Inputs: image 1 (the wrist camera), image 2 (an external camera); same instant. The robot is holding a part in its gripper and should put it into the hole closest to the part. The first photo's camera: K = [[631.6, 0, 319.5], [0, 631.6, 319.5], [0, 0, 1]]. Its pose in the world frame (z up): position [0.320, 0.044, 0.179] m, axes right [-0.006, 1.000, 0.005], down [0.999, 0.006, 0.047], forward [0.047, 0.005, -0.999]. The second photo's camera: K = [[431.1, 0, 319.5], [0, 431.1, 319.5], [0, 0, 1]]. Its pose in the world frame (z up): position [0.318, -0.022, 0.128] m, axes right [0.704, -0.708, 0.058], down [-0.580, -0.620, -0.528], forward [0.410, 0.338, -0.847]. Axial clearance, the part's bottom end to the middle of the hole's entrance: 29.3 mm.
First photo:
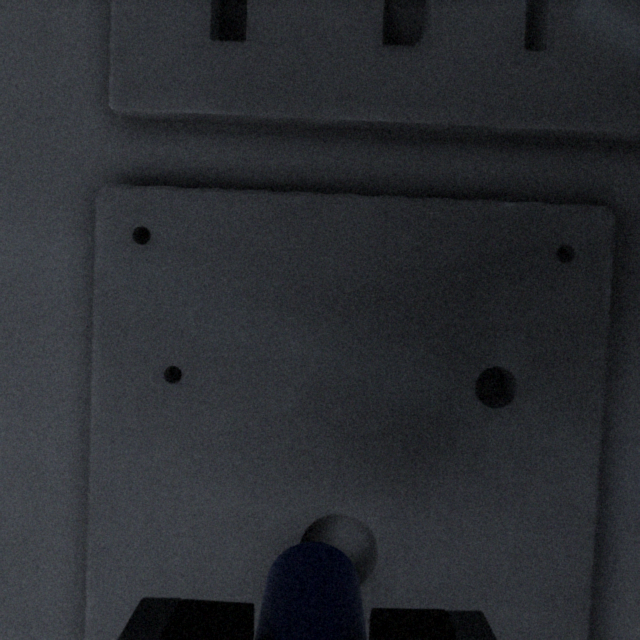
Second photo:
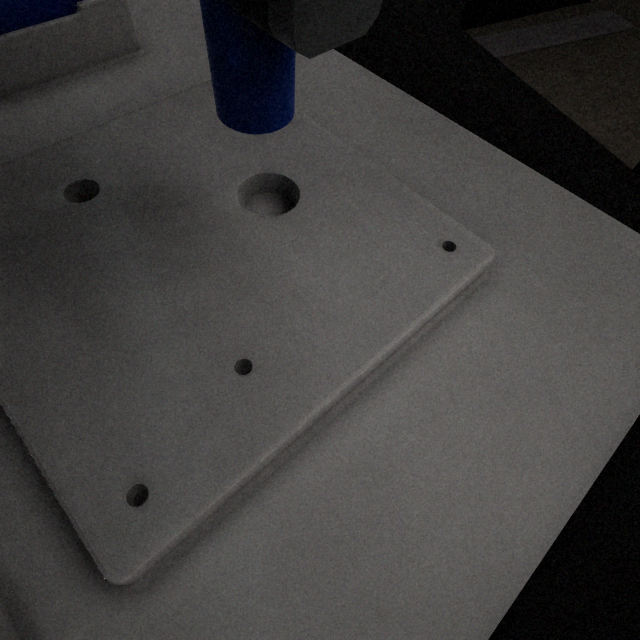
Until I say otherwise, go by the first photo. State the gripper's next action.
Shift the part 5.2 mm right and 6.7 mm farther from the camera. Then push it straight in.
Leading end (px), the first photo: [312, 586]
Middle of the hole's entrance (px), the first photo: [338, 553]
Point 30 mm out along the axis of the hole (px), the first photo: [344, 626]
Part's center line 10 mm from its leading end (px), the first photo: [311, 616]
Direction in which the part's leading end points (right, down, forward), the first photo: [0.00, -0.05, 1.00]
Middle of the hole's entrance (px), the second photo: [268, 193]
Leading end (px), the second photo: [255, 111]
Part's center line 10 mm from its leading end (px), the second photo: [252, 62]
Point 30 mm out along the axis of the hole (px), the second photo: [262, 85]
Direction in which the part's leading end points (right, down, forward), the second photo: [-0.06, 0.52, 0.85]
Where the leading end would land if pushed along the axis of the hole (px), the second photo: [263, 215]
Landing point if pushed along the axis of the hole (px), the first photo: [313, 523]
